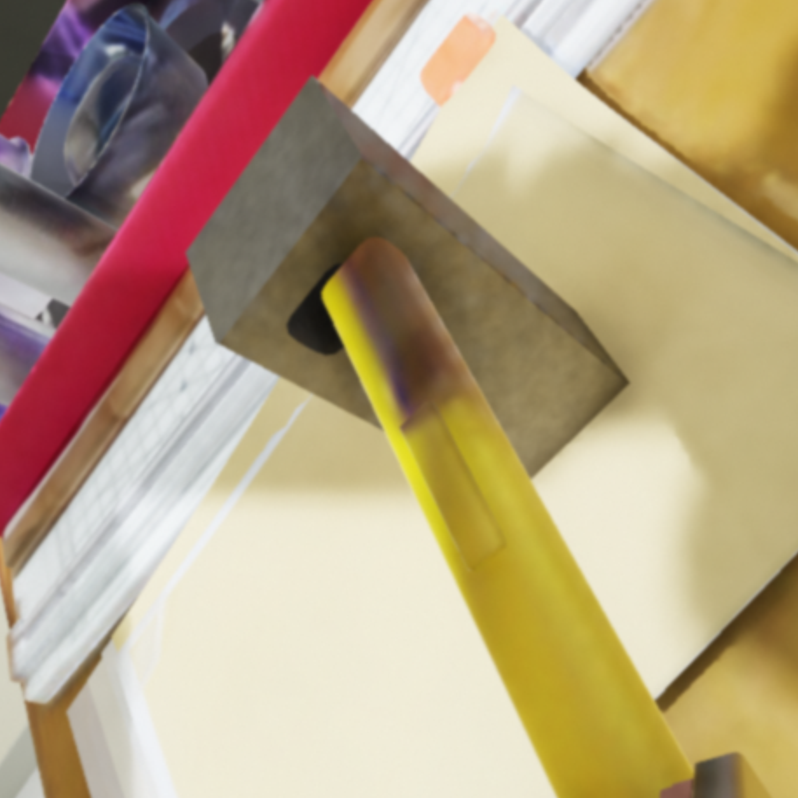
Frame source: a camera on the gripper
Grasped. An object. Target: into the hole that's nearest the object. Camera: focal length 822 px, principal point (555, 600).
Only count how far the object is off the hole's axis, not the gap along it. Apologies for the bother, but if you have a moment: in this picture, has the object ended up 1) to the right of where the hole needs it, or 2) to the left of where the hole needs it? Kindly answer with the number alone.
1

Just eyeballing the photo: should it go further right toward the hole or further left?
It should go further left.

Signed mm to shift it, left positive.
7 mm

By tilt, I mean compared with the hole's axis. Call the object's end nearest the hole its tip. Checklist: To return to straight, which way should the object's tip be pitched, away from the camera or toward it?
The tip should be pitched 6° away from the camera.

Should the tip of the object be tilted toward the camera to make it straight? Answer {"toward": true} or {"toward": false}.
{"toward": false}

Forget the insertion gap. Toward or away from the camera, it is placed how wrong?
Too much toward the camera

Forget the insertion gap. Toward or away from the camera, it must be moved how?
Away from the camera
